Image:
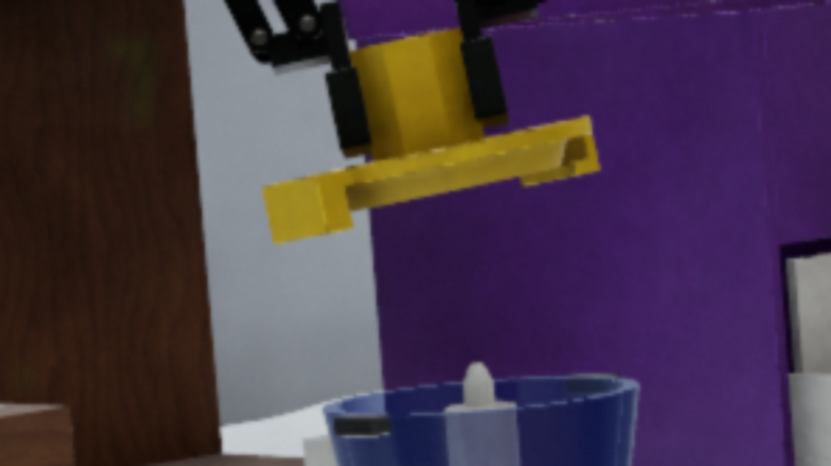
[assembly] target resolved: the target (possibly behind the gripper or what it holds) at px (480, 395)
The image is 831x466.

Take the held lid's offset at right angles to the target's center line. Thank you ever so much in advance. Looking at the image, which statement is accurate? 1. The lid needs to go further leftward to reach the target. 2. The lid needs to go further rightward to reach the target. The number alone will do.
2
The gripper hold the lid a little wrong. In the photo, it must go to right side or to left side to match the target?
Right side
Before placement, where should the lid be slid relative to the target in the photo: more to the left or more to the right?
It should be slid more to the right.
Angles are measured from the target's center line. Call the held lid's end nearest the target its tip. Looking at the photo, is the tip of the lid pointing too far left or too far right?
It's pointing too far right.
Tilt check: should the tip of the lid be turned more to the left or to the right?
left
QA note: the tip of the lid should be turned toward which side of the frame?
Left
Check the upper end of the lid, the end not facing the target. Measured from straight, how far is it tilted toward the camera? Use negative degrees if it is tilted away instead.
-2.1°
